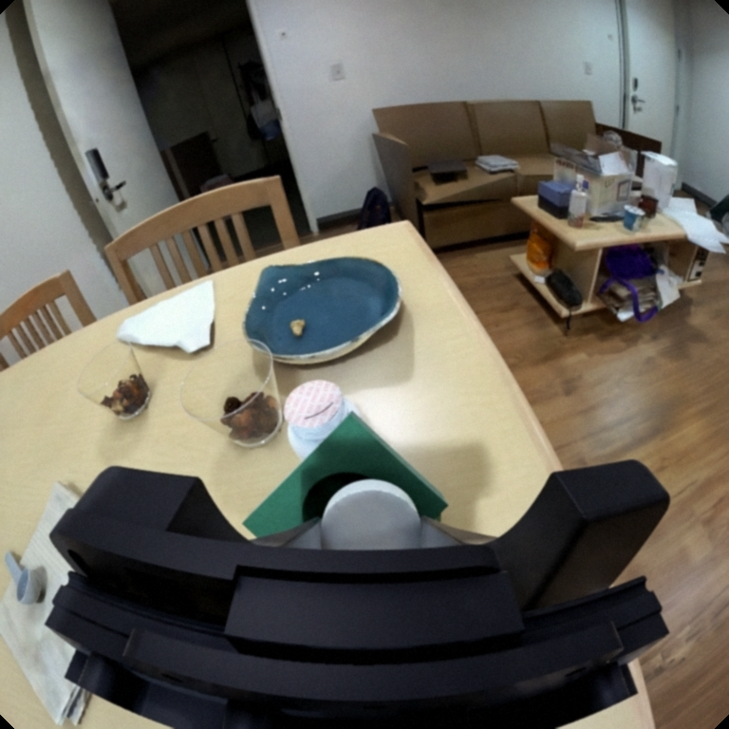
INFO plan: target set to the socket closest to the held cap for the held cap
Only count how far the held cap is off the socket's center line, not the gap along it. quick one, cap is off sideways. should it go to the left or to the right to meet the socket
to the left
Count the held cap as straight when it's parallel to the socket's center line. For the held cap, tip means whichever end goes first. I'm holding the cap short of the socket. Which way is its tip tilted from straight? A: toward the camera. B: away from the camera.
B
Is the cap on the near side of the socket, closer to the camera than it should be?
Yes
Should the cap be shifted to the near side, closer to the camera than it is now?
No
